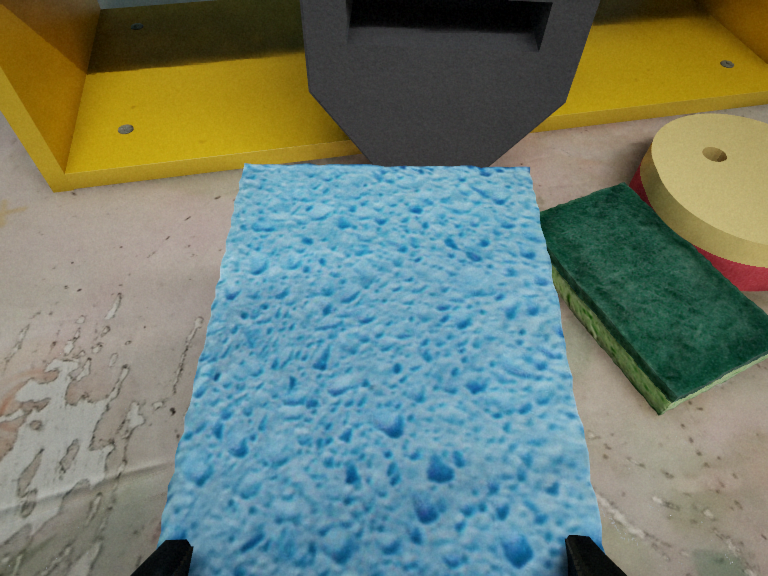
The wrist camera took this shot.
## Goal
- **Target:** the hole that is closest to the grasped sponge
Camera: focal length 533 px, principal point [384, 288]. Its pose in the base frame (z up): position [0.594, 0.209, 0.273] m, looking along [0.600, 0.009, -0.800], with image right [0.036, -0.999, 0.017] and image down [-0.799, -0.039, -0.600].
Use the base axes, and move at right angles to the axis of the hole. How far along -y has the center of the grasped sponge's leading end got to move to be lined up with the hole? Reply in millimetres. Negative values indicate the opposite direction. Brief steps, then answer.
Move right ≈ 19.9 mm, along [0.00, -1.00, 0.08]
Move to the far side ≈ 11.2 mm, along [0.00, -0.08, -1.00]
y: 19.9 × -1.0 + 11.2 × -0.08 = -20.8 mm
Answer: +20.8
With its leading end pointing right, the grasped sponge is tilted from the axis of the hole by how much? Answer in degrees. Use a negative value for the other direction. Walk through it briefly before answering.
Leading end at [386, 182]
50 mm back along its center line: [383, 345]
If it were straight, that would be at [378, 339]
The difference has a component of 4.6 px right
At about 4.58 px/mm, that's 4.6 / 4.58 = 1.0 mm
Its back end leans asin(1.0 / 50) = 1° that way, so its leading end points left
Answer: -1
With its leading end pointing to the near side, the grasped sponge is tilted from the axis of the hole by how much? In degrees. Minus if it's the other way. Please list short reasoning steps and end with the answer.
If it were straight, the grasped sponge would be seen about 42° from end-on
It's seen about 45° from end-on
Its back end leans 45 - 42 = 3° to the far side, so its leading end points to the near side
Answer: +3
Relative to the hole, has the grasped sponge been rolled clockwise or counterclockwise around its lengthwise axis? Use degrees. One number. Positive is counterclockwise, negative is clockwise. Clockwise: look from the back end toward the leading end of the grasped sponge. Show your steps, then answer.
Across its leading end, its midline runs from [248, 180] to [523, 183]
Matched to the hole, that would run from [248, 178] to [523, 185]
So it's rolled about 1° counterclockwise
Answer: +1
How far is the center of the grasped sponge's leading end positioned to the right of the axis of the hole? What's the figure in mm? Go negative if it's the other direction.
-19.9
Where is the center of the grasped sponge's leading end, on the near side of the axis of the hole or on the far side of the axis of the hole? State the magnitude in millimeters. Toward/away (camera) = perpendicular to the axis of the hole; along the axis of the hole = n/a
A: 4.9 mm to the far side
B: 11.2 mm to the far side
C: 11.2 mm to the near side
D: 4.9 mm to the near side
C
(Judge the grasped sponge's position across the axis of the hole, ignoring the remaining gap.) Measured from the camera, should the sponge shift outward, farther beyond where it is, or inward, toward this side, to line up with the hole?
Outward
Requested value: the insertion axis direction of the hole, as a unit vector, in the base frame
[1.00, 0.00, 0.00]
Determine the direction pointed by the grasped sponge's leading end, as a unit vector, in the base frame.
[1.00, 0.02, 0.05]
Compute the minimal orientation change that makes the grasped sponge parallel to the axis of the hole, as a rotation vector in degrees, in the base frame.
[0, 3, -1]
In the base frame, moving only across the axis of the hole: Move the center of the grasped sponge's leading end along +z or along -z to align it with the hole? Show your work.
Move right ≈ 19.9 mm, along [0.00, -1.00, 0.08]
Move to the far side ≈ 11.2 mm, along [0.00, -0.08, -1.00]
z: 19.9 × 0.08 + 11.2 × -1.0 = -9.6 mm
Answer: -z
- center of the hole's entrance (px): [445, 24]
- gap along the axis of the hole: 105.9 mm
